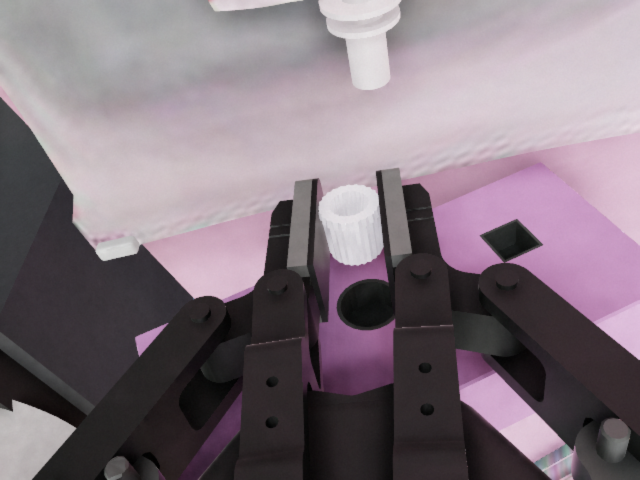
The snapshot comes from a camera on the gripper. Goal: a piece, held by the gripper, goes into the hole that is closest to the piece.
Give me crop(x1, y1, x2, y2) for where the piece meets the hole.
crop(240, 170, 460, 390)
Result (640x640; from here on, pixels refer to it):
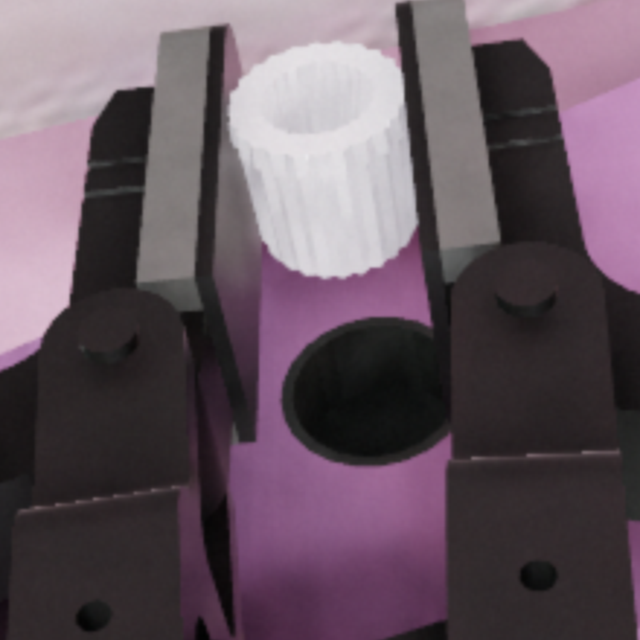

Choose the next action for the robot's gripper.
Swing the piece's tail end 4 degrees to the near side, pivoting on its leading end. Shift the piece 7.9 mm to the near side. Then guide it straight in.

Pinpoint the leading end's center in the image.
[342, 231]

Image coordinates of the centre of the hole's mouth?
[375, 389]

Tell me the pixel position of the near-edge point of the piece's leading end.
[353, 283]

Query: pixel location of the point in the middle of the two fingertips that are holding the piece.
[327, 128]

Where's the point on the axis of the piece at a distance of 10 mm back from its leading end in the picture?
[327, 155]

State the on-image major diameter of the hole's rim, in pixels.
168

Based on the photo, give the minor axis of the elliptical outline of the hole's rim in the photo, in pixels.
130

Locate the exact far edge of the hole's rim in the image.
[362, 327]

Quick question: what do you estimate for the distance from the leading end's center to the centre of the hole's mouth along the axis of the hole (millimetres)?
15.5

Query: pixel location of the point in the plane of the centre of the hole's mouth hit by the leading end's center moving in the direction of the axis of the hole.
[363, 331]
